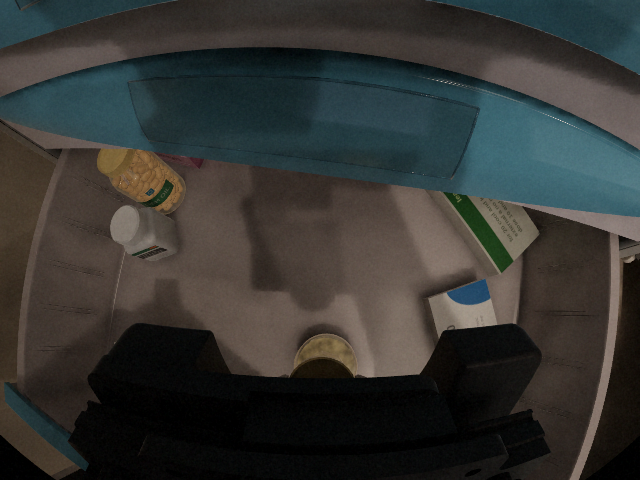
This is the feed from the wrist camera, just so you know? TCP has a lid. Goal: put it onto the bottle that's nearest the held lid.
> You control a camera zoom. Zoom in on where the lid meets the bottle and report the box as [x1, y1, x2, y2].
[270, 330, 380, 440]
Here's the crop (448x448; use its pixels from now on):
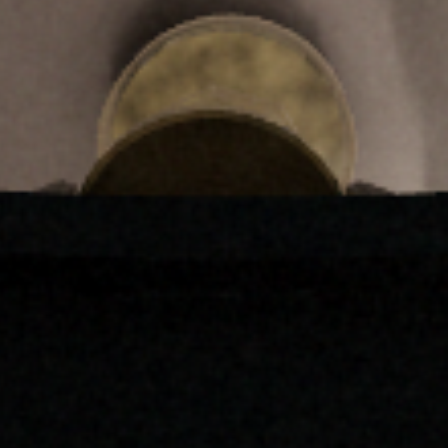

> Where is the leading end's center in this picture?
(209, 234)

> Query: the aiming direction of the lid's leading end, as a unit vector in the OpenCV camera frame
[-0.01, 0.29, 0.96]

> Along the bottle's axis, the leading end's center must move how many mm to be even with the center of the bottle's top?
Can't tell exactly from nearly end-on: probably 32 to 53 mm. A side view would settle it.

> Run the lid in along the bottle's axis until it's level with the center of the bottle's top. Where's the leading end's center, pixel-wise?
(220, 177)

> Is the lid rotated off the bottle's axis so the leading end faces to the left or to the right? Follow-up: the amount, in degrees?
3.9 degrees left

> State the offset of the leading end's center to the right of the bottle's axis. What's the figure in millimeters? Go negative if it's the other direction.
0

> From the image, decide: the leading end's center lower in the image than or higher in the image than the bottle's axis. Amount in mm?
0 mm
